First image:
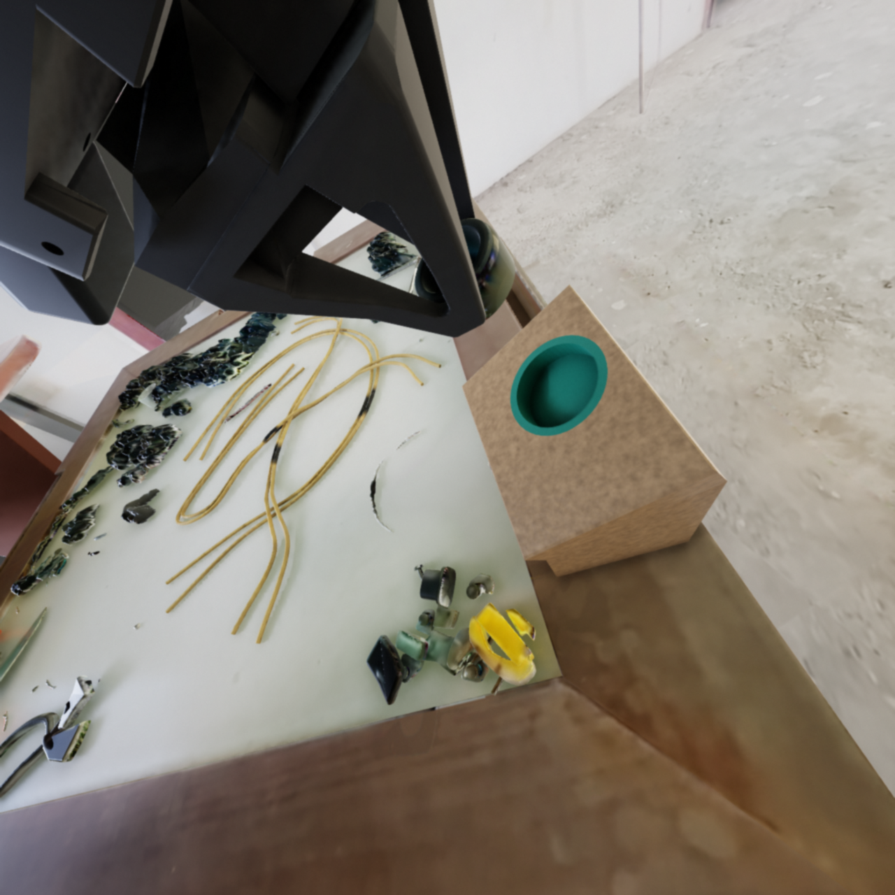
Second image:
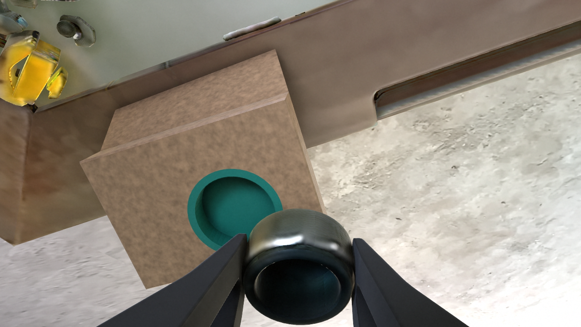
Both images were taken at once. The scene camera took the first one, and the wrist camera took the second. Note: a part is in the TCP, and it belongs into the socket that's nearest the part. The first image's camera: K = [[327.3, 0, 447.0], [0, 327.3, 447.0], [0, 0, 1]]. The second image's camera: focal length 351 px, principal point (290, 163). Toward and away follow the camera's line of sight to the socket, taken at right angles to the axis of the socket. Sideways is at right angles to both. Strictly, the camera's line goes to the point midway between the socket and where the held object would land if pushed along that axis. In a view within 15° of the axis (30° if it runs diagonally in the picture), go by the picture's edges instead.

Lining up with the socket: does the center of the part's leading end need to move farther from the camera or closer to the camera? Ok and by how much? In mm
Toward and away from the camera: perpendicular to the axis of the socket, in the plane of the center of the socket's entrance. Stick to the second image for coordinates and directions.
farther, 15.2 mm

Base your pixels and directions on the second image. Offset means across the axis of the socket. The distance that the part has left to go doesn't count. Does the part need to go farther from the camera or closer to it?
Farther from the camera, by 15.2 mm.

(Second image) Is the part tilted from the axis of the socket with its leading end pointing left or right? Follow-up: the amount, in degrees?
left, 3 degrees

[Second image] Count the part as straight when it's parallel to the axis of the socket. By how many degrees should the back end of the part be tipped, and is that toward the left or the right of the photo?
3°, toward the left.

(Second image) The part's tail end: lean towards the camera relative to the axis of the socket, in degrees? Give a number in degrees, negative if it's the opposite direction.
-10

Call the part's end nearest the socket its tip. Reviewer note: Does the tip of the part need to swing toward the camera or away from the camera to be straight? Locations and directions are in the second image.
The tip needs to swing 10° away from the camera.
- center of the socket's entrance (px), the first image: (553, 385)
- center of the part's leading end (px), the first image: (474, 291)
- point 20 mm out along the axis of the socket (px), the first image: (526, 367)
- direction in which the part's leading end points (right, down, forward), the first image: [0.59, 0.26, 0.77]
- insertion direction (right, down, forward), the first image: [0.72, 0.22, 0.65]
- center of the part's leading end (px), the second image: (299, 248)
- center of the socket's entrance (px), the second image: (235, 214)
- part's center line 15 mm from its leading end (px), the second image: (297, 283)
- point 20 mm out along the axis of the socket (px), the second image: (224, 237)
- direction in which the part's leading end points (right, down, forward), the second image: [0.06, -0.49, 0.87]
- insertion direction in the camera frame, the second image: [0.06, -0.32, 0.94]
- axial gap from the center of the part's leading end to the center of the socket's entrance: 38.6 mm
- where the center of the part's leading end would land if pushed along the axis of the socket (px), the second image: (302, 200)
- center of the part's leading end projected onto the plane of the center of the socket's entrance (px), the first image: (529, 334)
